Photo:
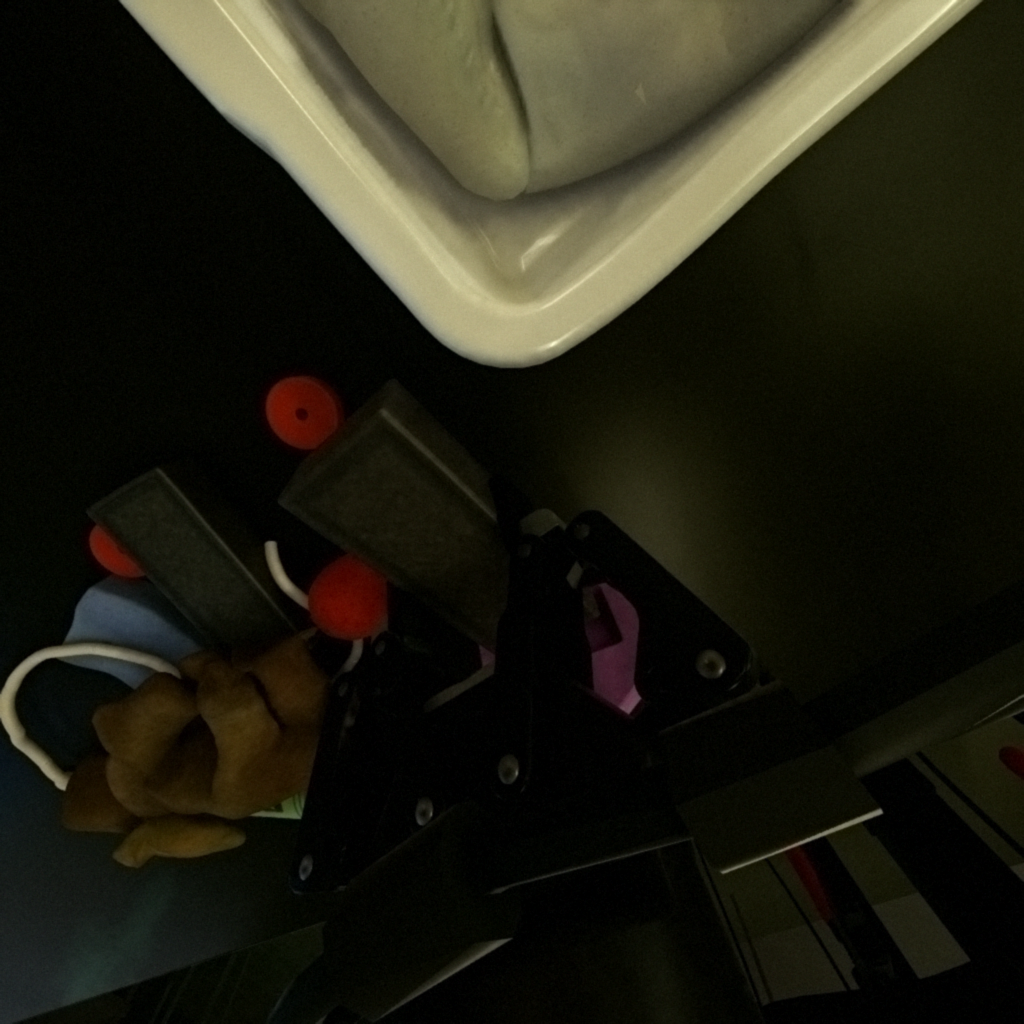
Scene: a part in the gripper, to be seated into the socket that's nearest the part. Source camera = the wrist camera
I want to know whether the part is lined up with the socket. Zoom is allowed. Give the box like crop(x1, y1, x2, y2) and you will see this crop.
crop(190, 320, 690, 820)
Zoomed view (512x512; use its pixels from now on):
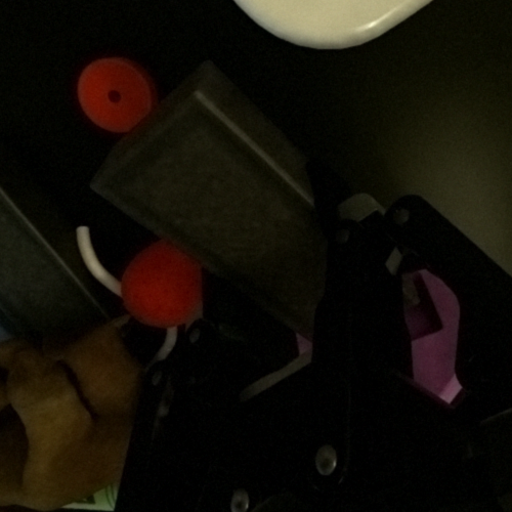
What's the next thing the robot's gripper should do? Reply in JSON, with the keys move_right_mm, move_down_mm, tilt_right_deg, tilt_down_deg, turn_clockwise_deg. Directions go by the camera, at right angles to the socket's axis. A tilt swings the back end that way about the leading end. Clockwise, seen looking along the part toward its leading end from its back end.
{"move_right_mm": 2.1, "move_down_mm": 2.2, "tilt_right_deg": 18, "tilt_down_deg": 10, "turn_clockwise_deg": 1}
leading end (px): [369, 306]
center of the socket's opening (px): [379, 318]
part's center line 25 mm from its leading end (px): [336, 278]
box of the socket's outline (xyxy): [322, 270, 444, 369]
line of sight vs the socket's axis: 27 deg
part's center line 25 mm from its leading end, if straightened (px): [352, 283]
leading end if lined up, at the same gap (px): [373, 310]
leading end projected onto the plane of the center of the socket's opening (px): [374, 314]
